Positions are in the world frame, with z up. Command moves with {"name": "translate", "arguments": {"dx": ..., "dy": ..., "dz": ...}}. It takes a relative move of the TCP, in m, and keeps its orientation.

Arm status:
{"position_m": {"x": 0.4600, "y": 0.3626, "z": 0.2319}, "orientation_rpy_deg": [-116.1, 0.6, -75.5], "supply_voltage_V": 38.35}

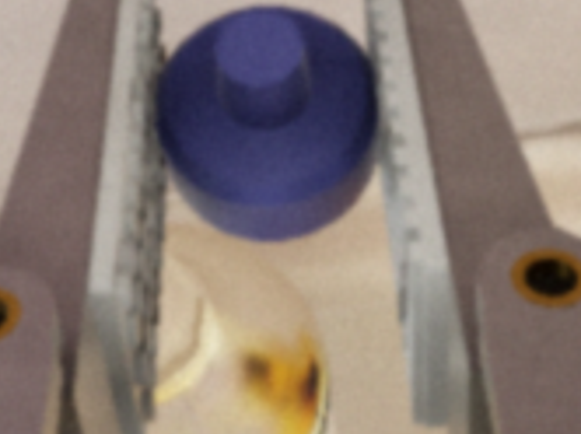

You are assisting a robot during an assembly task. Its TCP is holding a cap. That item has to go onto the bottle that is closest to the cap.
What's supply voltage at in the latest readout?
38.35 V
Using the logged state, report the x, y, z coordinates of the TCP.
{"x": 0.4600, "y": 0.3626, "z": 0.2319}
